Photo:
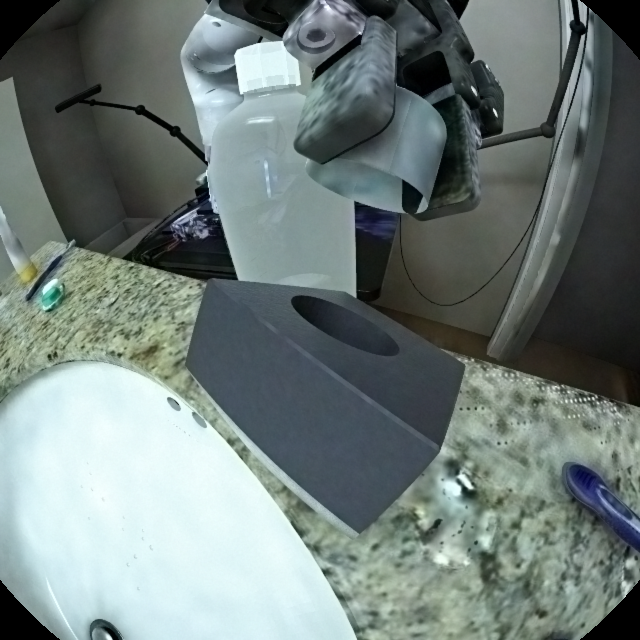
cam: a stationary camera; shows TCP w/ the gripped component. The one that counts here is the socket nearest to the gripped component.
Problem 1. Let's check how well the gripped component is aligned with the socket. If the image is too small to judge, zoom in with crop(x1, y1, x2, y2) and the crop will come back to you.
crop(120, 60, 500, 440)
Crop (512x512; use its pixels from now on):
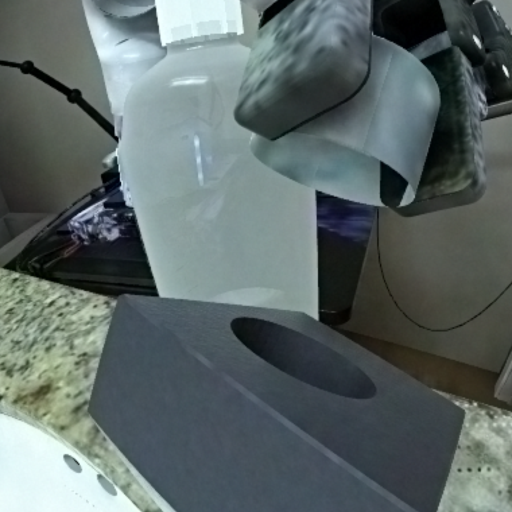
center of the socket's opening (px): (305, 354)
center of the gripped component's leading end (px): (330, 172)
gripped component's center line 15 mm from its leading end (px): (354, 105)
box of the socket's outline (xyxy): [230, 317, 376, 399]
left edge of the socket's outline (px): (232, 319)
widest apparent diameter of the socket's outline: 162 px
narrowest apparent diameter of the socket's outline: 43 px
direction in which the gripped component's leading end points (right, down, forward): [-0.32, 0.93, 0.18]
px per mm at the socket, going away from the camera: 1.3
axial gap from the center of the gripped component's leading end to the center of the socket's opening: 0.0340 m
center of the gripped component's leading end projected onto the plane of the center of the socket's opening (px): (254, 339)
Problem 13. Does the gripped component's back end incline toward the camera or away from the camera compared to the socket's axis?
away
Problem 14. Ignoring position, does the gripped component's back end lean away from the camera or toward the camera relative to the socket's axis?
away
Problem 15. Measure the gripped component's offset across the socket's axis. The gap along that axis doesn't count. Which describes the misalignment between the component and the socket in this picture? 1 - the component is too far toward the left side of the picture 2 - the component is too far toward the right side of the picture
1
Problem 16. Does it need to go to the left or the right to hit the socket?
right
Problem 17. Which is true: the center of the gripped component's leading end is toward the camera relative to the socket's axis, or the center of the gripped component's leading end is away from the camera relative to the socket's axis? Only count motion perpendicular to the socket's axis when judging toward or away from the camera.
toward
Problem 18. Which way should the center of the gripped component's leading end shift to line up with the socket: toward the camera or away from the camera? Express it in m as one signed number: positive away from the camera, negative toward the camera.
0.0067
